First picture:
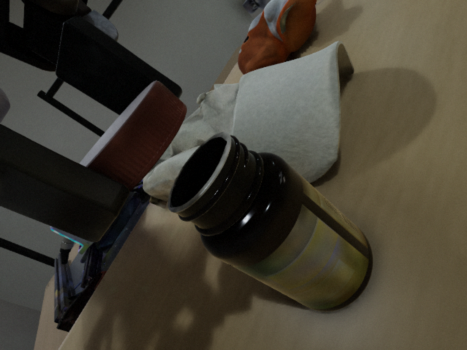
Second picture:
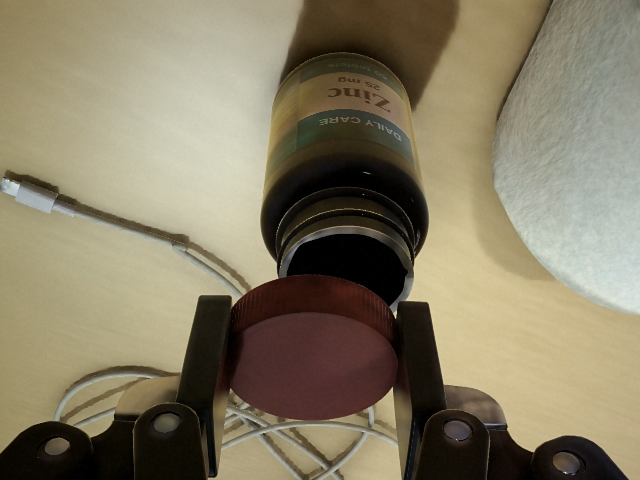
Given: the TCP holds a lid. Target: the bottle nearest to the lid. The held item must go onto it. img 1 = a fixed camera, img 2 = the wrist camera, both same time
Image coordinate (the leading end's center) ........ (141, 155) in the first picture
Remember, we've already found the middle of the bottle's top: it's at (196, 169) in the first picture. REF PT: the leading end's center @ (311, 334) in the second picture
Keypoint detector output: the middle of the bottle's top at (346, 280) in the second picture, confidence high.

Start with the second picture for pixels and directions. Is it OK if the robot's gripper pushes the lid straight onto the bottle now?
No. Tilt the lid's tail end 4° toward the viewer, pivoting on its leading end. Move the lid 8.7 mm to the right. Then guide it straight on.
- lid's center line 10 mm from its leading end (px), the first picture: (112, 133)
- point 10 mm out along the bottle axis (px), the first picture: (174, 153)
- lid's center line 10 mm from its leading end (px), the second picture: (310, 368)
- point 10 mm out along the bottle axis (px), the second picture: (347, 308)
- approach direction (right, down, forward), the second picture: [0.01, -0.63, 0.78]
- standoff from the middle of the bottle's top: 19.3 mm
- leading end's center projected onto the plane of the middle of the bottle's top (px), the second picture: (312, 280)
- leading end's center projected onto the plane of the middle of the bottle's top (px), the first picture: (190, 187)
